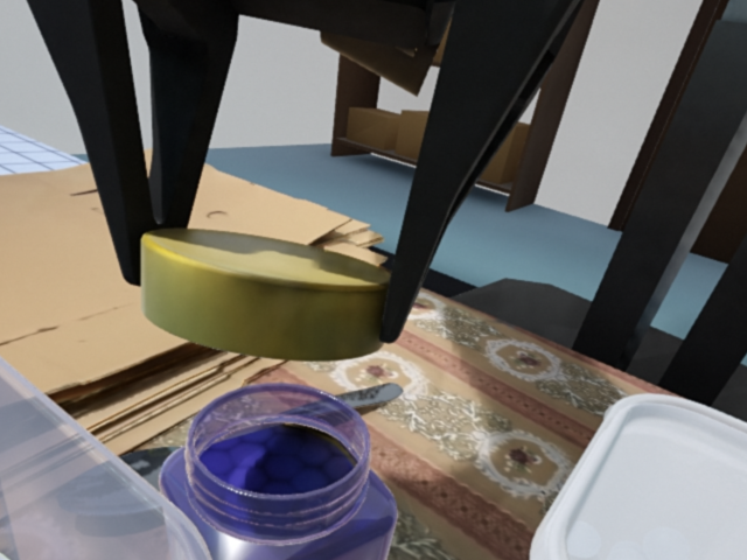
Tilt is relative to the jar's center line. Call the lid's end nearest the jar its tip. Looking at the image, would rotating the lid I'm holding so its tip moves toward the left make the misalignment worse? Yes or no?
Yes
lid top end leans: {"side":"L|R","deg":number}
{"side":"R","deg":4}
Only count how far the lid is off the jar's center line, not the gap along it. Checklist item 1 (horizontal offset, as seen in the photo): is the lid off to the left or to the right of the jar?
Left
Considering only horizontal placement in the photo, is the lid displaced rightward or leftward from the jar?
It's displaced leftward.
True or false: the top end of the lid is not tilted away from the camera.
False
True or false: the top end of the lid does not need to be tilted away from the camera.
True
